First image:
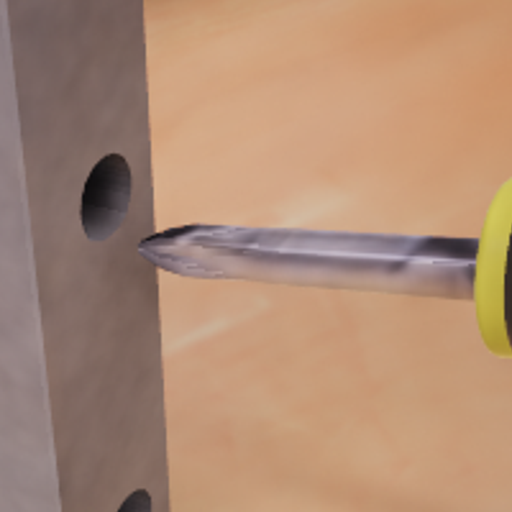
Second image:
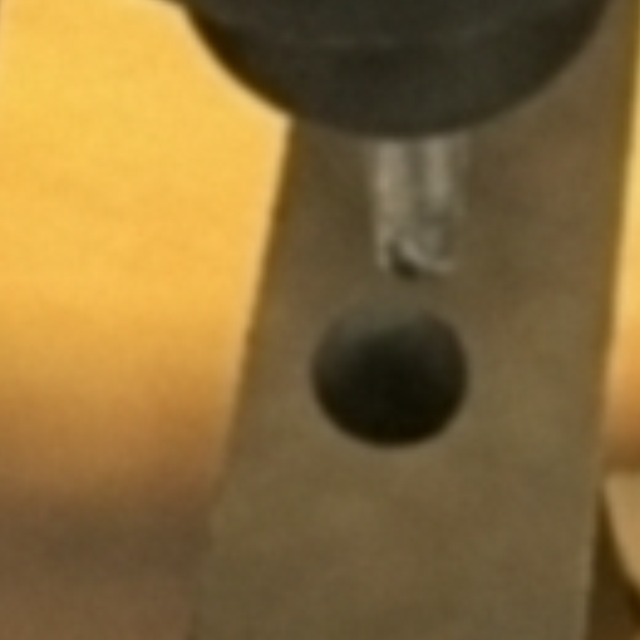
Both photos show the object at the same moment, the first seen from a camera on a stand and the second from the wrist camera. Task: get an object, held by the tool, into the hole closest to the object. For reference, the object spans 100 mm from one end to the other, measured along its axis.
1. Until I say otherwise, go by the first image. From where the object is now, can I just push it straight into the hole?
No. Swing the object's back end 8° down in the image, pivoting on its leading end. Shift the object 4.3 mm up in the image. Then push it straight in.
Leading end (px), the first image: [140, 246]
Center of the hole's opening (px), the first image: [106, 198]
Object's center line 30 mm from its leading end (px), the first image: [420, 267]
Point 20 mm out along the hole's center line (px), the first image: [272, 234]
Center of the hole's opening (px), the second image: [390, 372]
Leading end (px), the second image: [422, 273]
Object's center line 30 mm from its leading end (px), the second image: [411, 51]
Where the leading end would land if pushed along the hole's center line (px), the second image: [417, 312]
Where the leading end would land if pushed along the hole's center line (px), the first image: [103, 237]
